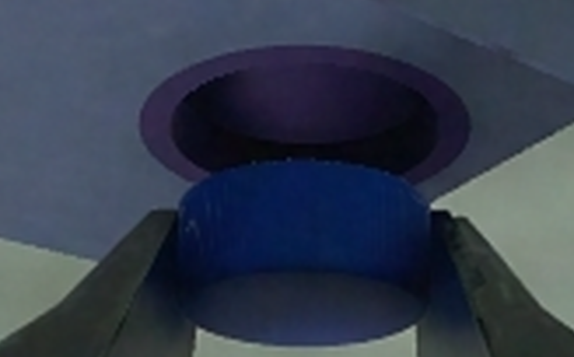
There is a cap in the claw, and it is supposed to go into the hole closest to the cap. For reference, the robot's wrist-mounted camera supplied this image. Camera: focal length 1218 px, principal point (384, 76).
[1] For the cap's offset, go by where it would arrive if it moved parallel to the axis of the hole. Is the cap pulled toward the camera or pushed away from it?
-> pushed

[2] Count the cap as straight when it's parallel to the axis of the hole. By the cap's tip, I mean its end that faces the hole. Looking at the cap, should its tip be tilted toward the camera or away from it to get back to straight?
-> away

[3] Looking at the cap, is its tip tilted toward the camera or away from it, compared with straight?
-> toward

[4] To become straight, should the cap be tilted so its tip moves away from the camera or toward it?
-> It should be tilted so its tip moves away from the camera.
